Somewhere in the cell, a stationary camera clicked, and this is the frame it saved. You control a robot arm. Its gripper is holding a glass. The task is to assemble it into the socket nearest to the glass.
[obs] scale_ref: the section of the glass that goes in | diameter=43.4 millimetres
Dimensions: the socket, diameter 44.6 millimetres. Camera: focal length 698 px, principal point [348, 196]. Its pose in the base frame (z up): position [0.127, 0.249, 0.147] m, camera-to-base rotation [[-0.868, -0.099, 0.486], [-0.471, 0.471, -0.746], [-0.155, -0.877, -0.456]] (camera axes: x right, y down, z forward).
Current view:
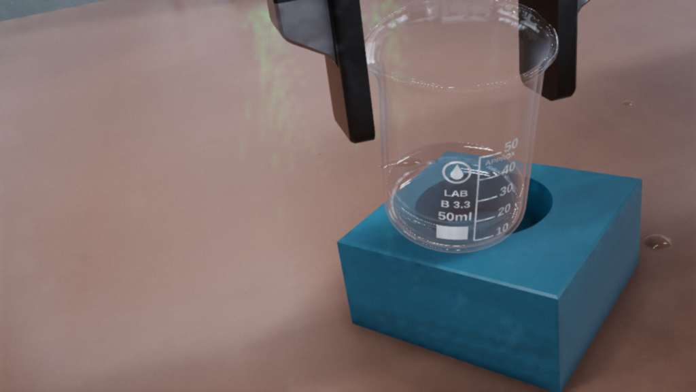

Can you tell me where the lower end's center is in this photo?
[453, 209]

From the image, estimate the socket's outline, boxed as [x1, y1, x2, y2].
[414, 171, 552, 238]

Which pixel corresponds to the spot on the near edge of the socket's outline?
[486, 237]

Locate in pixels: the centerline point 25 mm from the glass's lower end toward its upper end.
[456, 146]

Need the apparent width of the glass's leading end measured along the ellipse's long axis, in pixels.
130

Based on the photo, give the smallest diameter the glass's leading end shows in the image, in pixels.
88

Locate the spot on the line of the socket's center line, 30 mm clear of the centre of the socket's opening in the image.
[475, 117]

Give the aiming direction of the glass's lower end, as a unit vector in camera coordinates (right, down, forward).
[0.07, 0.74, 0.66]

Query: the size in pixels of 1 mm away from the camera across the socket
1.5

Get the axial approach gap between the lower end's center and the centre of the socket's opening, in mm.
5

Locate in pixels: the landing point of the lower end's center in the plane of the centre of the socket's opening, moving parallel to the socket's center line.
[455, 223]

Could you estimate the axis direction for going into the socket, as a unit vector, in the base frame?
[0.00, 0.00, -1.00]

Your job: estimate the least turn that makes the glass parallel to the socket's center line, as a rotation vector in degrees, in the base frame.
[10, 11, 0]

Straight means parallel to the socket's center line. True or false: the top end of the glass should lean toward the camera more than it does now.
False

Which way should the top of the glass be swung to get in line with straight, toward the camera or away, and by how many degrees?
Away from the camera, 13.7°

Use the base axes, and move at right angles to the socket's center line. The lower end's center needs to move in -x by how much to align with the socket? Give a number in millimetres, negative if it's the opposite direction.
+4

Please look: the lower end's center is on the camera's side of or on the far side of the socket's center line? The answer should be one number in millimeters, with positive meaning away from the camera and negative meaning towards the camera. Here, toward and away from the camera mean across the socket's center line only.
-12

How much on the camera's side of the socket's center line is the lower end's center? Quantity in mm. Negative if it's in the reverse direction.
+12

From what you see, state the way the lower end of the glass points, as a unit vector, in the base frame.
[0.19, -0.18, -0.97]

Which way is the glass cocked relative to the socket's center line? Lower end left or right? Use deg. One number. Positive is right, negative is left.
-6.2

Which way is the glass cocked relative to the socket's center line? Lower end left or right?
left
